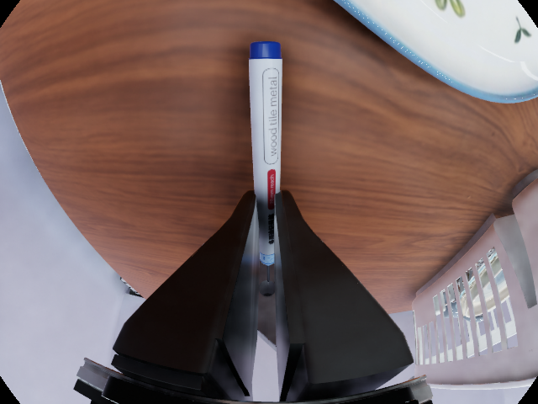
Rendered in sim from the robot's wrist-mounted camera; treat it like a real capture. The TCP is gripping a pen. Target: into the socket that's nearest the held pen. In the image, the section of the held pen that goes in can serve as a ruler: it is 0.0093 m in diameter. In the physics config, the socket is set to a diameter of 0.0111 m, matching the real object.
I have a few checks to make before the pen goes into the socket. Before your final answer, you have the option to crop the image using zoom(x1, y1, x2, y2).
zoom(220, 220, 320, 320)
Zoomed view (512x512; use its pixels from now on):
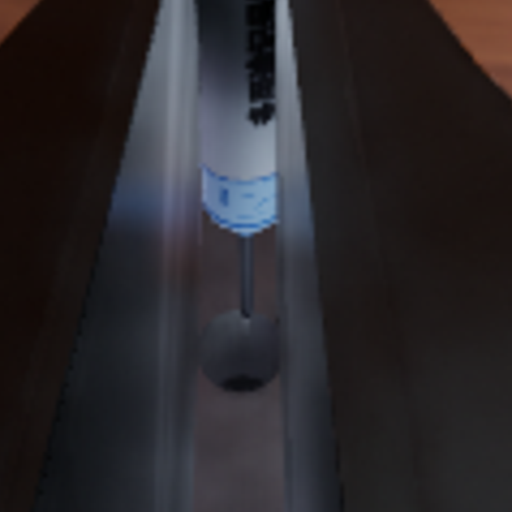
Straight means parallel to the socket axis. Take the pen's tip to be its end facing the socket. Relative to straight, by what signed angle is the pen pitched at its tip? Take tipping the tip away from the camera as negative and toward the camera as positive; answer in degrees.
+12°
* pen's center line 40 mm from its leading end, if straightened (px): [245, 167]
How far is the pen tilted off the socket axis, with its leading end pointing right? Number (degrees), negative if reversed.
0
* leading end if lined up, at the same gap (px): [240, 344]
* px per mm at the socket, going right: 8.0
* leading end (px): [247, 315]
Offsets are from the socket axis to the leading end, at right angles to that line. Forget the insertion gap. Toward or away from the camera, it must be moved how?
Toward the camera
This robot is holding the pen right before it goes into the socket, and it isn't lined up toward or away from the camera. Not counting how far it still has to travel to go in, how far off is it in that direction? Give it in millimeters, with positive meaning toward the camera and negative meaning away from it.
-3.8 mm
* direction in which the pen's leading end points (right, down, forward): [0.01, 0.80, 0.59]
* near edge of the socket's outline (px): [241, 392]
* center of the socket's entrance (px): [240, 350]
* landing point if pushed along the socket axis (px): [247, 322]
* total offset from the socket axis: 3.9 mm
